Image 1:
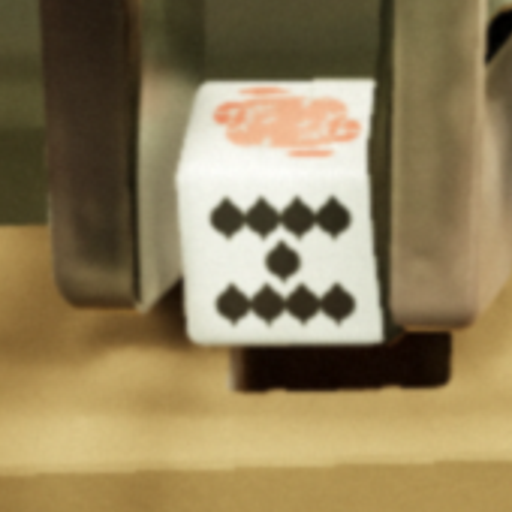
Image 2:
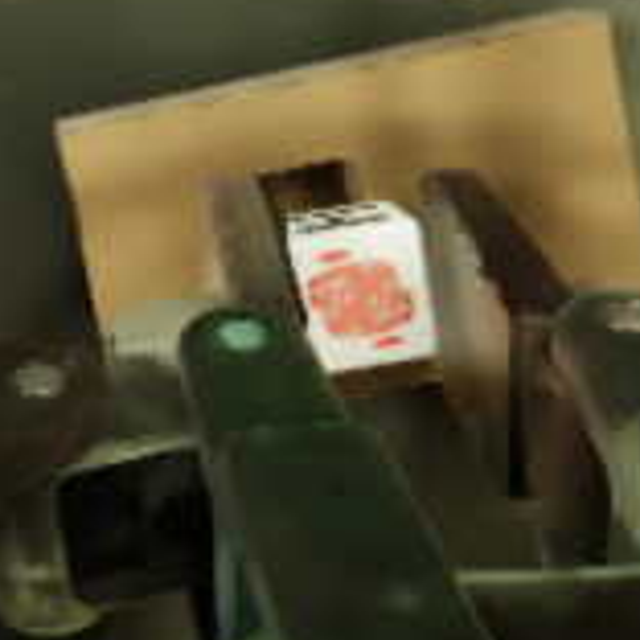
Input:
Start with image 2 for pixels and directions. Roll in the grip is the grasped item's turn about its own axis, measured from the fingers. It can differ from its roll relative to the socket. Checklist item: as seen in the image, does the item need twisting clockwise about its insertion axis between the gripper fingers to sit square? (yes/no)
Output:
Yes
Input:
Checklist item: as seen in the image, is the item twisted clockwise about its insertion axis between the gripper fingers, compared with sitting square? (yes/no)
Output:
No
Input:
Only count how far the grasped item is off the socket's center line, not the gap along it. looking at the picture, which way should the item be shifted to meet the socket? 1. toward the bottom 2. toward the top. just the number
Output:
2
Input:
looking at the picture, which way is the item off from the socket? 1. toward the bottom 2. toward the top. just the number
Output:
1
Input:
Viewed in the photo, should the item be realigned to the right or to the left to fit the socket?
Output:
Left
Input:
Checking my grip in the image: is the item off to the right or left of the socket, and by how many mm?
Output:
Right, 4.6 mm
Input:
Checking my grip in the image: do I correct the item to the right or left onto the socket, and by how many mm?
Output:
Left, 4.6 mm
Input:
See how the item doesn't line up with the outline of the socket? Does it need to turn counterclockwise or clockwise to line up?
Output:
counterclockwise
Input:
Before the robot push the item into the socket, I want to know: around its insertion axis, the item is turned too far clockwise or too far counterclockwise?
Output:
Too far clockwise
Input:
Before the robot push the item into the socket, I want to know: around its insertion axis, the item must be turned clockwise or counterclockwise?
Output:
Counterclockwise
